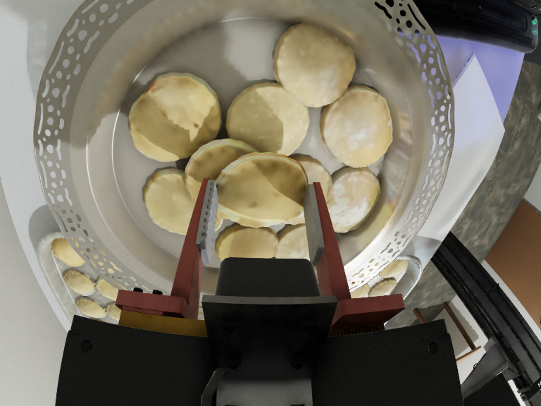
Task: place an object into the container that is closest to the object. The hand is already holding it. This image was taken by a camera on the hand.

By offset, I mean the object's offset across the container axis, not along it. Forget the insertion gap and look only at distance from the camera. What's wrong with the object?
Too far from the camera.

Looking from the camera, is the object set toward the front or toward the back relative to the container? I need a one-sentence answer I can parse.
It is set toward the back.

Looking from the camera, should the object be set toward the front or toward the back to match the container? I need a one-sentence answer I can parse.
It should be set toward the front.

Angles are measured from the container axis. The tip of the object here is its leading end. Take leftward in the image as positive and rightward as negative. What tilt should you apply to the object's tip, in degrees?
7.7°

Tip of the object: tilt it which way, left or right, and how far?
7.7° to the left

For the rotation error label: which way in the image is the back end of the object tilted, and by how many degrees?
Left, 7.7°
